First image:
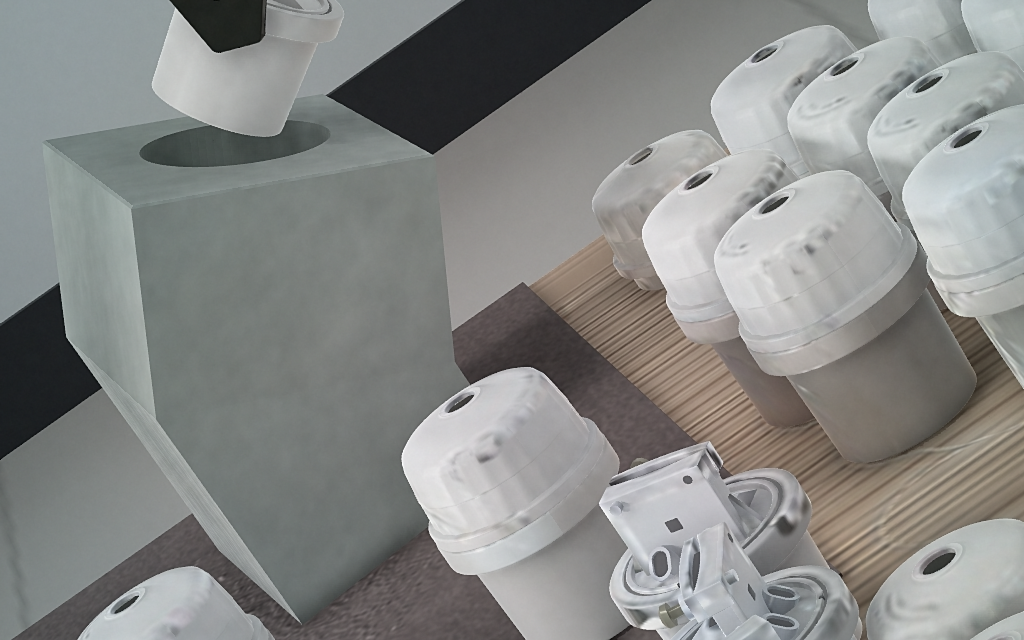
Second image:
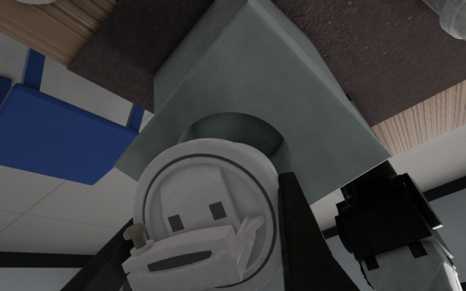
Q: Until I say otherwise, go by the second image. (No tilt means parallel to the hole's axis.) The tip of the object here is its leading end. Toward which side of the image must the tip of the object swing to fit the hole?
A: Left
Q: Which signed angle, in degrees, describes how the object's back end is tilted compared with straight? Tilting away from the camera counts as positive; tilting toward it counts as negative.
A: -23°
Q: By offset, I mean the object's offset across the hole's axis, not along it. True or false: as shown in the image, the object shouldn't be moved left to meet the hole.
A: False
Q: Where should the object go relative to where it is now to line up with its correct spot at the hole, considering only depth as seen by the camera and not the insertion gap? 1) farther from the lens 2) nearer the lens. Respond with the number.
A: 2
